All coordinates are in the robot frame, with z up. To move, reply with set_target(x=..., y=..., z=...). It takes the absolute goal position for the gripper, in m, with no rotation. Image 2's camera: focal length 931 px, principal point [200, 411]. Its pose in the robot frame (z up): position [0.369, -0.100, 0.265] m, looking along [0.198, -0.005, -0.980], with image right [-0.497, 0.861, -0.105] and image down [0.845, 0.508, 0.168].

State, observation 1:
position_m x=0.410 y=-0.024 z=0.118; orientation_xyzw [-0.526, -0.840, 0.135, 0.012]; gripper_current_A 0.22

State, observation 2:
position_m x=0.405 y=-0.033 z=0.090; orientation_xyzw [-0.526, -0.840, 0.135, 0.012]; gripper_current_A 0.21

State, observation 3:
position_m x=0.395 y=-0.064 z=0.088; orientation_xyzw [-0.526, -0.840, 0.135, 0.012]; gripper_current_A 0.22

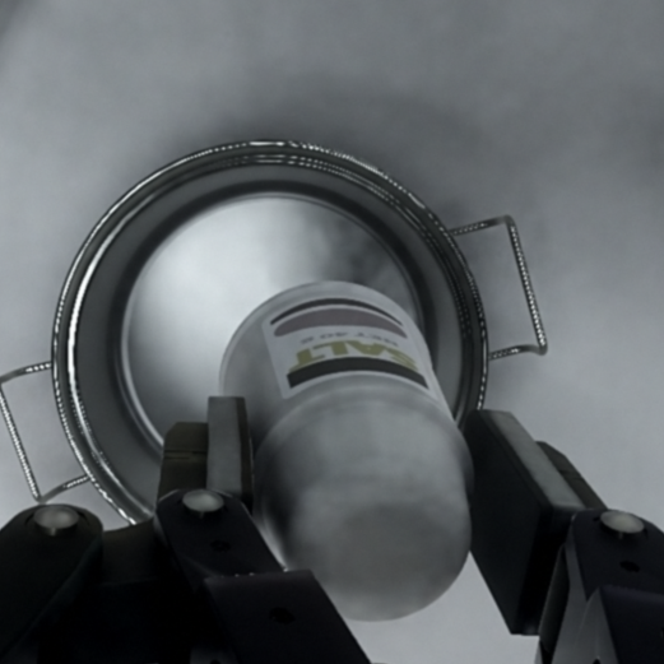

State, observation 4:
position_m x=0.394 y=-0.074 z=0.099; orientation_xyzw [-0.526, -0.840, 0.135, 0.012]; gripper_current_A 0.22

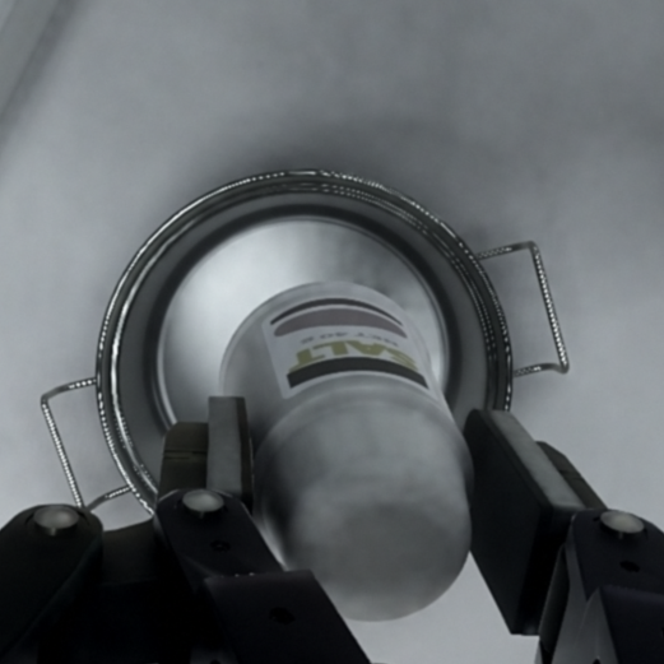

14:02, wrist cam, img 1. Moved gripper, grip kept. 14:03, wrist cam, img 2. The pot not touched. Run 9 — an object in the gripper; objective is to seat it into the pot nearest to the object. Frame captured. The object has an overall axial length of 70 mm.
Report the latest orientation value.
[-0.526, -0.840, 0.135, 0.012]
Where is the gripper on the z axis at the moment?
0.099
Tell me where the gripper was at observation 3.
x=0.395 y=-0.064 z=0.088
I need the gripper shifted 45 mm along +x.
set_target(x=0.439, y=-0.074, z=0.099)
